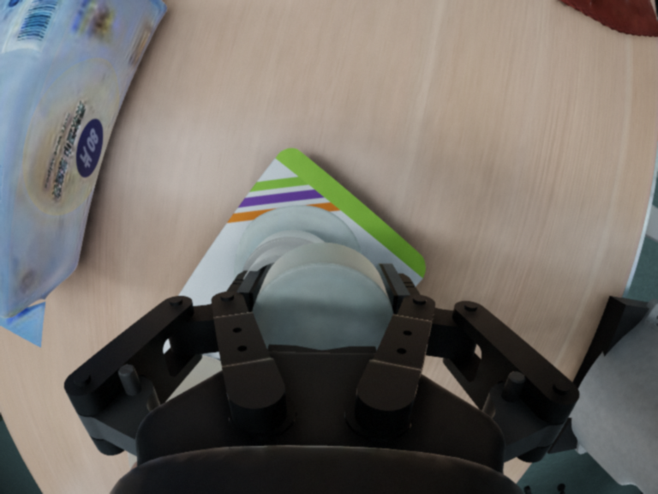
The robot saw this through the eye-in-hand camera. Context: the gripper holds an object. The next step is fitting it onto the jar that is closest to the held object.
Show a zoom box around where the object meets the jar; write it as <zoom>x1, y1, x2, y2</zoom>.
<zoom>190, 150, 480, 440</zoom>
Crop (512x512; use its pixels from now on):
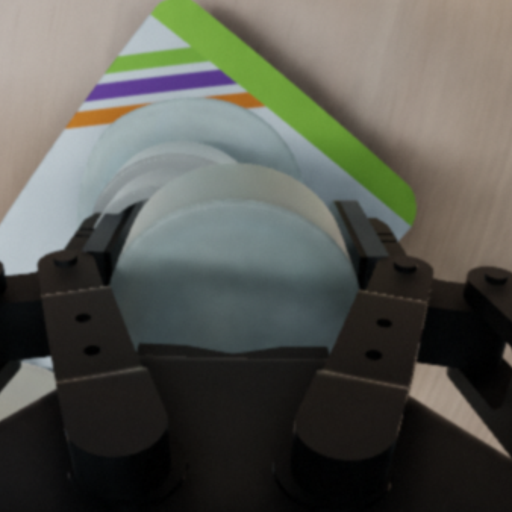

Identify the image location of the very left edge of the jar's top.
x=84, y=253

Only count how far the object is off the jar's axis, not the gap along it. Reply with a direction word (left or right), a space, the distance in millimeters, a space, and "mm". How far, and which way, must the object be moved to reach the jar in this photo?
left 16 mm

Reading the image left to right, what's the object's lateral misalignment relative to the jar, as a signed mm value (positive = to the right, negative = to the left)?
+16 mm

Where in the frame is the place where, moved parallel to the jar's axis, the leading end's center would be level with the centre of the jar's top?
x=235, y=259

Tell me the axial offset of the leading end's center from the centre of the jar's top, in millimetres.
5

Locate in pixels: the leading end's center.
x=235, y=267

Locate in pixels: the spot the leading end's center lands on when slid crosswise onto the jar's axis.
x=167, y=277

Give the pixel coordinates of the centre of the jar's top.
x=169, y=269

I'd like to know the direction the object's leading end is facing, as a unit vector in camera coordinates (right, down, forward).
[-0.01, -0.32, 0.95]

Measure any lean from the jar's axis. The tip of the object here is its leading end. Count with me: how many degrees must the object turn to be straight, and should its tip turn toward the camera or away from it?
5.2 degrees, away from the camera.

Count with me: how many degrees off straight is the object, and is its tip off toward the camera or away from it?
5.2 degrees, toward the camera.

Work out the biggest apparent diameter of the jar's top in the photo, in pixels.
173

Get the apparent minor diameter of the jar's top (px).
156

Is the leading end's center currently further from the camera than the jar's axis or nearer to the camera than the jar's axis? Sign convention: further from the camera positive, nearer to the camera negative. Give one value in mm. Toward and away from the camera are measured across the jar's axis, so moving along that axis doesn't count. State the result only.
-5

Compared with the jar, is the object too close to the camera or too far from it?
Too close
